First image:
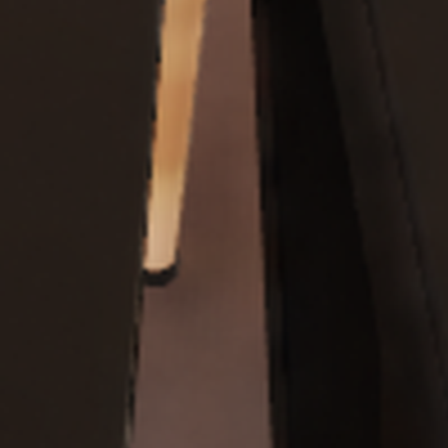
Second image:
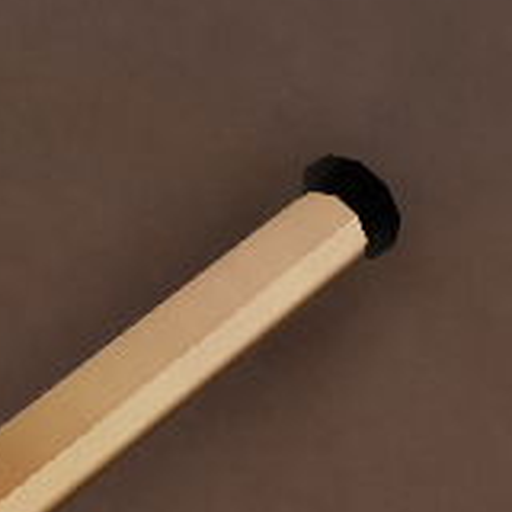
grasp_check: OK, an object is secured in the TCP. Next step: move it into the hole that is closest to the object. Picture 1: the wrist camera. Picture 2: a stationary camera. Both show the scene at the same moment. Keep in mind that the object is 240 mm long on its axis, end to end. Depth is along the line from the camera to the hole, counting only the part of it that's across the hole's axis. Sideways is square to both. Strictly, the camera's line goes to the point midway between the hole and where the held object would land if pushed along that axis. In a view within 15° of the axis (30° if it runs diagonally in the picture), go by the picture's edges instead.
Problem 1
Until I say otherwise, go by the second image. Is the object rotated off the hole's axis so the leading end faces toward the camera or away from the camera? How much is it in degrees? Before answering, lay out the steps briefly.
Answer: If it were straight, the object would be seen about 46° from end-on
It's seen about 43° from end-on
Its tail end leans 46 - 43 = 3° toward the camera, so its leading end points away from the camera
Final answer: away, 3°

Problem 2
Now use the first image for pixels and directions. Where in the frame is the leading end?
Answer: (156, 249)

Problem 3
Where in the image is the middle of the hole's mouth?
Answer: (154, 261)

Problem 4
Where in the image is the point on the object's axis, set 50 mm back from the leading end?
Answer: (175, 21)

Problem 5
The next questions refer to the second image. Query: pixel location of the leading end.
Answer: (327, 232)

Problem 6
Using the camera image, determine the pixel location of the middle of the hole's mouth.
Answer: (350, 207)

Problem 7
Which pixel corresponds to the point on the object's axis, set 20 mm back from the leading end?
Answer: (63, 443)

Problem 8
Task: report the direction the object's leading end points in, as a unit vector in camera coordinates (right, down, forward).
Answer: [0.40, -0.40, 0.83]

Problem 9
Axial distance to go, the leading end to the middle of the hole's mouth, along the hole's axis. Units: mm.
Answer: 1.8 mm

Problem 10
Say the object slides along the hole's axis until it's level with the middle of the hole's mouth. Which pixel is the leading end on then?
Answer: (349, 213)

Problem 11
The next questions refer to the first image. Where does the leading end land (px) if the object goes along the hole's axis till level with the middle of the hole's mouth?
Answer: (155, 257)

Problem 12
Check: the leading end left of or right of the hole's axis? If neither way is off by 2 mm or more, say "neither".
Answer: neither
